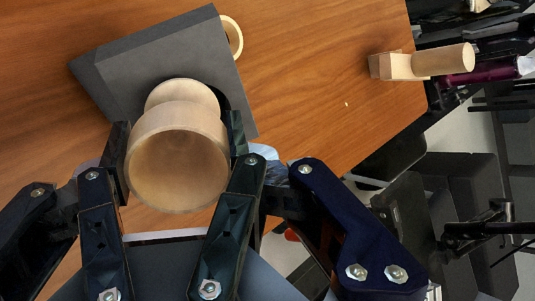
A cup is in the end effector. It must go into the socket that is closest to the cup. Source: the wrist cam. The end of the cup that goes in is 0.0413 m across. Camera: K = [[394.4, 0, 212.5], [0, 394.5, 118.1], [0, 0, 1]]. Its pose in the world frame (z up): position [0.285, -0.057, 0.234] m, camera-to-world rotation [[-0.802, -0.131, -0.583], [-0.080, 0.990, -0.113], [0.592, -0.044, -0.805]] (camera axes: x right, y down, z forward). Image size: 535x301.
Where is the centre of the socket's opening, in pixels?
[193, 117]

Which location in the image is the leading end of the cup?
[182, 111]

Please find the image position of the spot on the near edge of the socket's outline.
[187, 83]

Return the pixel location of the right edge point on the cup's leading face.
[219, 105]

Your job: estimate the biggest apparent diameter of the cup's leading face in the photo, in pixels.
75

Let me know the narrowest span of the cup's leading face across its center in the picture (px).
66

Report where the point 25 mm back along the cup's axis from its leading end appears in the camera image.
[181, 134]

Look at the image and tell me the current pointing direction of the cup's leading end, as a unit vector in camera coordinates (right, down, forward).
[-0.04, -0.47, 0.88]

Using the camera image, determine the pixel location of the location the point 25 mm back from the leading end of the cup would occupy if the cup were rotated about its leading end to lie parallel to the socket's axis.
[187, 137]

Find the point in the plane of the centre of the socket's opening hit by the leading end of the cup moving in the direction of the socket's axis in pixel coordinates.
[181, 105]

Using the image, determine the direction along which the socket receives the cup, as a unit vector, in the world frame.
[-0.29, -0.61, -0.74]

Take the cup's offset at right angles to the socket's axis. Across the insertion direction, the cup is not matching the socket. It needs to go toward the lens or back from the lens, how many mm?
Back from the lens, 9.5 mm.

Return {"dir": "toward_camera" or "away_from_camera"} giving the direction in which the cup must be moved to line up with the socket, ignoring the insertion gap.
{"dir": "away_from_camera"}

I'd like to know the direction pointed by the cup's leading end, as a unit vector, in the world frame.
[-0.42, -0.56, -0.71]

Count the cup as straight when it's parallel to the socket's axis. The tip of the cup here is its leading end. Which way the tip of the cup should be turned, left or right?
It should be turned to the left.

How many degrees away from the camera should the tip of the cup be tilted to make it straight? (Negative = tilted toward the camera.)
-6°
